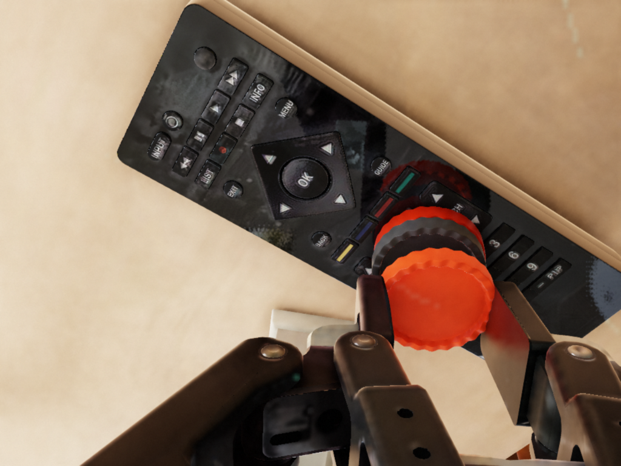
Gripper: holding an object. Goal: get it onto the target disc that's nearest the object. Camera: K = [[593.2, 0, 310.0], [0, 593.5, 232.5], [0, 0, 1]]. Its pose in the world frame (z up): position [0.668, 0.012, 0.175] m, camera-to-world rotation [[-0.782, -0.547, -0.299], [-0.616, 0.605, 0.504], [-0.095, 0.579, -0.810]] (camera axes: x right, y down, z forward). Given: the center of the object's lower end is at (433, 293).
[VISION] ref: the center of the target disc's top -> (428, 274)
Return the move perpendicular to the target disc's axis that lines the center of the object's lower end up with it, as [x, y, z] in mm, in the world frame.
[0.4, 0.7, 0.0]

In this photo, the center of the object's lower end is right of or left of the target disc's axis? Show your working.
Leading end at (433, 293), target disc at (428, 274)
Gap along the axis ≈ 8.7 mm
Pushed straight on, it lands at (430, 274)
Its miss has a component of 2.6 px right
Scale that way ≈ 3.49 px/mm
Offset = 2.6 / 3.49 = 0.7 mm
=> right

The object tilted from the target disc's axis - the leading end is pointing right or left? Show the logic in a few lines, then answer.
Leading end at (433, 293)
10 mm back along its center line: (437, 318)
If it were straight, that would be at (435, 318)
The difference has a component of 1.7 px right
At about 3.83 px/mm, that's 1.7 / 3.83 = 0.4 mm
Its rear end leans asin(0.4 / 10) = 2° that way, so its leading end points left
=> left

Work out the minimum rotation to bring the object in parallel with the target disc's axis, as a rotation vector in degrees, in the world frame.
[-2, 2, 0]

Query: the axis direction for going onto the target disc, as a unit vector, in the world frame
[0.00, 0.00, -1.00]
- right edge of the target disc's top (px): (487, 269)
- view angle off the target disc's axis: 40 degrees
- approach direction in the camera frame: [0.09, -0.58, 0.81]
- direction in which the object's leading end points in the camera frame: [0.05, -0.58, 0.82]
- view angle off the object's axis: 42 degrees
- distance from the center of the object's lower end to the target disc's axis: 0.8 mm
